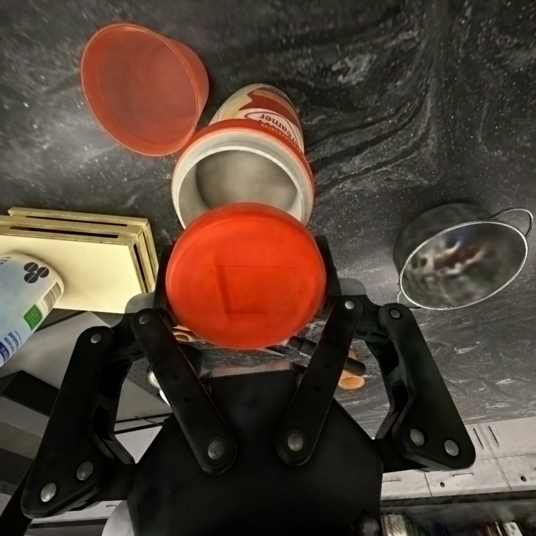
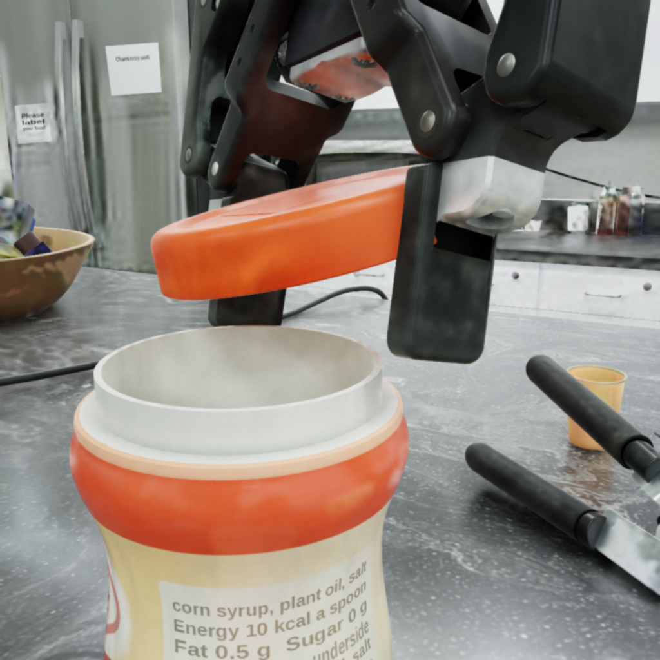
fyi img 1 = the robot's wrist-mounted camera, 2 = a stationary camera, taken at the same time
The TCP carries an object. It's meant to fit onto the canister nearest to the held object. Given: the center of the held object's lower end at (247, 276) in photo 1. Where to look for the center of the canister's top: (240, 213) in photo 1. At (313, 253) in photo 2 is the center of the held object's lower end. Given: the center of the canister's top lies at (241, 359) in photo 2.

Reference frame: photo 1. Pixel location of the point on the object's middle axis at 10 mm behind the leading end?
(247, 287)
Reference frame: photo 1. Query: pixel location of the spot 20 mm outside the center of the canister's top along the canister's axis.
(235, 235)
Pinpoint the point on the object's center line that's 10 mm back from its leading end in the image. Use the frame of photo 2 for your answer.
(303, 213)
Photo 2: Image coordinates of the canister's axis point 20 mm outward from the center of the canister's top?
(238, 272)
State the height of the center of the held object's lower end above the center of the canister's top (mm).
21.7 mm
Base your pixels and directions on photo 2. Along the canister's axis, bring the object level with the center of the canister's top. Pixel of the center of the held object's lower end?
(313, 339)
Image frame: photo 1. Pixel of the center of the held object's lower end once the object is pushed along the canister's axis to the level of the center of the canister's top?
(251, 250)
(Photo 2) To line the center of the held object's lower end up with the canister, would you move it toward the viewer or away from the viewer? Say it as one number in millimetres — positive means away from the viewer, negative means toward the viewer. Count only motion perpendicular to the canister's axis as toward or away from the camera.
-16.1
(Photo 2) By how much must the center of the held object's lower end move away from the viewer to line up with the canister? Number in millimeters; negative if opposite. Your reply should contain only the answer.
-16.1
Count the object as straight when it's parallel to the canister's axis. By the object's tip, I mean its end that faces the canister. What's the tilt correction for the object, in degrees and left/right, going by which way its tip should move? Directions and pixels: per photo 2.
12.6° left
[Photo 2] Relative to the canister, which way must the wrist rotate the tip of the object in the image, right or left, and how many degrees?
Left, 12.6 degrees
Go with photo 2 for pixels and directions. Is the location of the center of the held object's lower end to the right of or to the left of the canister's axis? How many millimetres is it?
Right, 17.2 mm
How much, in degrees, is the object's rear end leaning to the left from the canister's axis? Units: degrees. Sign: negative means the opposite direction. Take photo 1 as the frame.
-4.4
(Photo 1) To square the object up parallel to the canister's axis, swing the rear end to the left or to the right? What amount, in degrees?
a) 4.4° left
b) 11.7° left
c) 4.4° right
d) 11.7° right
a
